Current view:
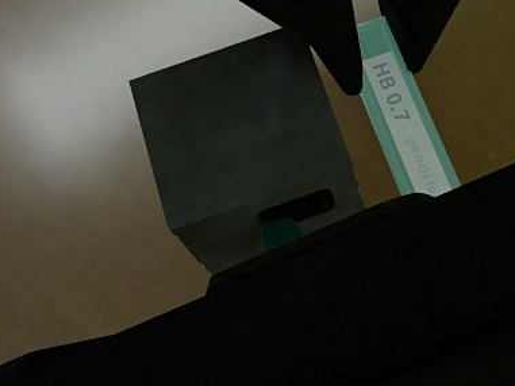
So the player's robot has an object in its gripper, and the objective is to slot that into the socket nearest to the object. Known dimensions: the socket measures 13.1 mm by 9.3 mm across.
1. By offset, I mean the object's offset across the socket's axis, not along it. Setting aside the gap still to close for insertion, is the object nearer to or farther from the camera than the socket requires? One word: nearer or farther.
farther
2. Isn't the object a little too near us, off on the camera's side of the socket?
No
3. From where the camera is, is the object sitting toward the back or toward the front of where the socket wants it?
back
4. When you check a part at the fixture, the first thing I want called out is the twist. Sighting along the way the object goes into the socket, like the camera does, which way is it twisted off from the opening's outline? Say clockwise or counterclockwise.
clockwise
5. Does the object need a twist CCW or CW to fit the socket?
It needs a 14.7° twist CCW.
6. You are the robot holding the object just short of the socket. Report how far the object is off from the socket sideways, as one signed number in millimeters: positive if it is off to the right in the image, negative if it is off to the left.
-3.8 mm
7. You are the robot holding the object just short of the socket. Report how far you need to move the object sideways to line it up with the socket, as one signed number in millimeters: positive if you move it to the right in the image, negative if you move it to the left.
+3.8 mm
